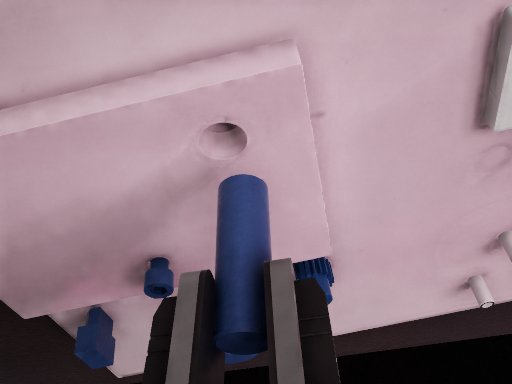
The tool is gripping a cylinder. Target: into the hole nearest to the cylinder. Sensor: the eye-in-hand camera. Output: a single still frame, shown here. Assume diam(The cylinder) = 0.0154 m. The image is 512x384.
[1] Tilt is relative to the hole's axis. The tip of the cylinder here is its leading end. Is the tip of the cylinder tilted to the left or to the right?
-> The tip is tilted to the right.

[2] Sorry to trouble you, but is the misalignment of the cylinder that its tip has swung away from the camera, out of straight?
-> No

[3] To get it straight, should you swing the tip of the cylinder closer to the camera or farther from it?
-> farther

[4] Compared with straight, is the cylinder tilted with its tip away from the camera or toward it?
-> It's tilted with its tip toward the camera.

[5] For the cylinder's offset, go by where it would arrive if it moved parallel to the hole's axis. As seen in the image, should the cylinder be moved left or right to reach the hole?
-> Left

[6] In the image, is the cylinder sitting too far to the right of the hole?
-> Yes

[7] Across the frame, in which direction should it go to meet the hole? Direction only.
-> left
